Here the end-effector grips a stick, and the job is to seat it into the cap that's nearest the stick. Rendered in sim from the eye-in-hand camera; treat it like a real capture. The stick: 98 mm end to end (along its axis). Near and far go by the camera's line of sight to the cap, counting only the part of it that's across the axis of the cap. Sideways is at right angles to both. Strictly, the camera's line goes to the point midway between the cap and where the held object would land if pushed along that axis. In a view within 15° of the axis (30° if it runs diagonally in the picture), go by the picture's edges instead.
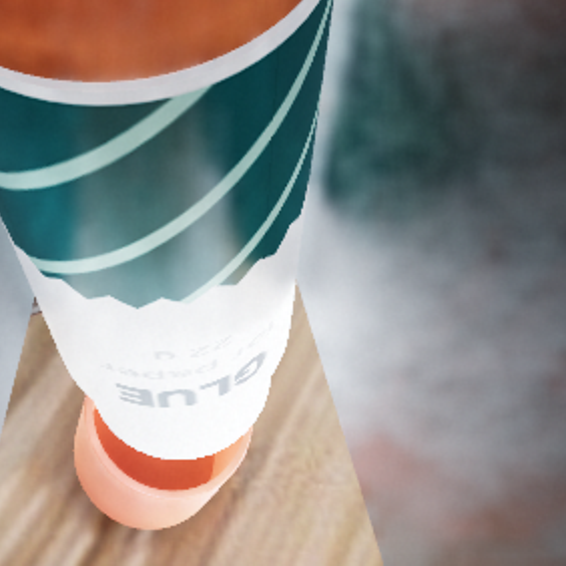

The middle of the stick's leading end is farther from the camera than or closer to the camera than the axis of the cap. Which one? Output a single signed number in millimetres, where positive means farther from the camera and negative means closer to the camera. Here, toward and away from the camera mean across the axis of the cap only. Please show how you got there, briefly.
Leading end at (179, 366), cap at (169, 410)
Gap along the axis ≈ 28.9 mm
Pushed straight in, it lands at (146, 430)
Its miss has a component of 28.3 px closer to the camera
Scale that way ≈ 6.3 px/mm
Offset = 28.3 / 6.3 = 4.5 mm
Answer: -4.5
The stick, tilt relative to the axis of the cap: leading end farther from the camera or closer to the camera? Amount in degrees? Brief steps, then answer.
Leading end at (179, 366)
50 mm back along its center line: (152, 170)
If it were straight, that would be at (279, 169)
The difference has a component of 53.1 px closer to the camera
At about 9.8 px/mm, that's 53.1 / 9.8 = 5.4 mm
Its tail end leans asin(5.4 / 50) = 6° that way, so its leading end points farther from the camera
Answer: Farther, 6°
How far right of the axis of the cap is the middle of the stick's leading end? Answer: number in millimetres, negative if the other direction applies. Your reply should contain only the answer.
-1.7
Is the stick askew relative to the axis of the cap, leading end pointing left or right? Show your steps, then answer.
Leading end at (179, 366)
50 mm back along its center line: (152, 170)
If it were straight, that would be at (279, 169)
The difference has a component of 110.4 px left
At about 11.68 px/mm, that's 110.4 / 11.68 = 9.5 mm
Its tail end leans asin(9.5 / 50) = 11° that way, so its leading end points right
Answer: Right
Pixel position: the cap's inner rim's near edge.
(133, 480)
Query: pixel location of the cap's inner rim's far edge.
(203, 346)
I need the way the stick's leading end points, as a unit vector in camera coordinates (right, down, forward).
[0.08, 0.54, 0.84]
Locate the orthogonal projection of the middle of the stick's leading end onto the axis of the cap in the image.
(205, 344)
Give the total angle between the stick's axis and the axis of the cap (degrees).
13°
